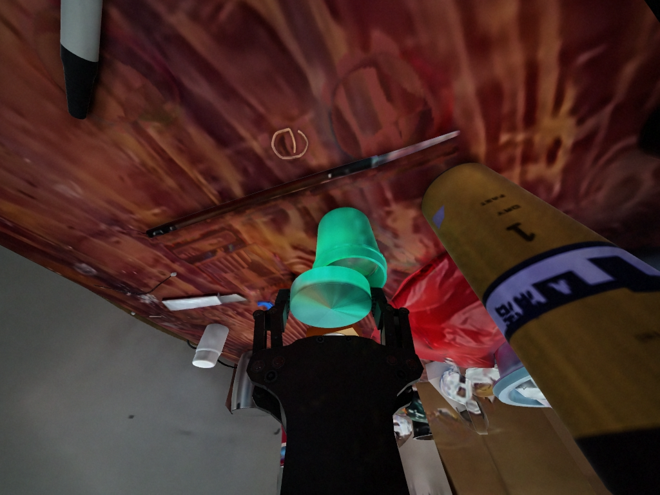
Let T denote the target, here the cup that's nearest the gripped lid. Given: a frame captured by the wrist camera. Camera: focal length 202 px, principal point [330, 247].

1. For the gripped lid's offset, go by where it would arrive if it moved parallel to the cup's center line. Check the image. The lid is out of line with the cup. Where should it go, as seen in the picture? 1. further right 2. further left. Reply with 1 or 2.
1

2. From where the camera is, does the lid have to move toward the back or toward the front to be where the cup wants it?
front
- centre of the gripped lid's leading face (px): [330, 292]
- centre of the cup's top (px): [350, 281]
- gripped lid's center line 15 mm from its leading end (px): [331, 308]
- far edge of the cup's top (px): [351, 301]
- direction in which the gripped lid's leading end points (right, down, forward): [-0.03, -0.67, 0.74]
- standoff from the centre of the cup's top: 4 mm
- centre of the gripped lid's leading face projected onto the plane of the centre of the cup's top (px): [330, 289]
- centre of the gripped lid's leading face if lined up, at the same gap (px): [351, 284]
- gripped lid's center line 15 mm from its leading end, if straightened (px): [330, 308]
